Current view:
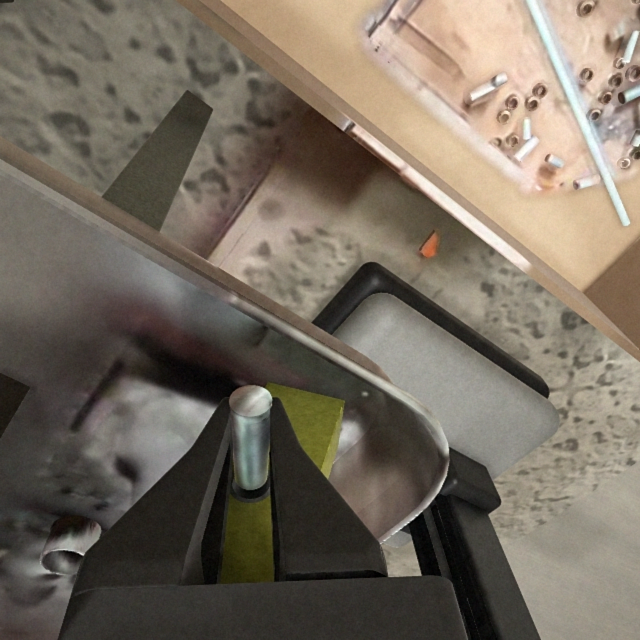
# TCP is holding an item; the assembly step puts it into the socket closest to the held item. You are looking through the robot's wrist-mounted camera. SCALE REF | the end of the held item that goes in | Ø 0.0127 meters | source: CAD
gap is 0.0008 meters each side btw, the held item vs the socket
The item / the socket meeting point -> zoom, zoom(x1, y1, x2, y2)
zoom(160, 340, 380, 560)
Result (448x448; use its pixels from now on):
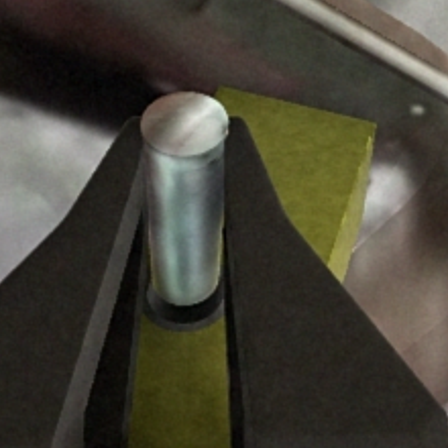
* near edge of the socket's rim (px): (185, 323)
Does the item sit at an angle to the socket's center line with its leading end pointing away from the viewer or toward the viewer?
away
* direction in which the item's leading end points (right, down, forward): [-0.08, 0.79, 0.60]
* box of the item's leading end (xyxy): [152, 250, 218, 307]
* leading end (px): (185, 278)
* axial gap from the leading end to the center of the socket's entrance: 8 mm
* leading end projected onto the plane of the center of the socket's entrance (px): (185, 305)
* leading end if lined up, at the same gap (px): (186, 263)
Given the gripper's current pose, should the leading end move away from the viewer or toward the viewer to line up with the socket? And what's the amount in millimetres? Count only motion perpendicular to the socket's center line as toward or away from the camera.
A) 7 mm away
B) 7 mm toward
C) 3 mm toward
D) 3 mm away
D
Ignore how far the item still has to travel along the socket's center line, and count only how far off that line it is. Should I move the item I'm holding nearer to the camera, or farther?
I should move it farther.
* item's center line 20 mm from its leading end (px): (185, 207)
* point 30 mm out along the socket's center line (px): (186, 177)
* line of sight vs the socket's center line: 38°
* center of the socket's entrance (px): (186, 291)
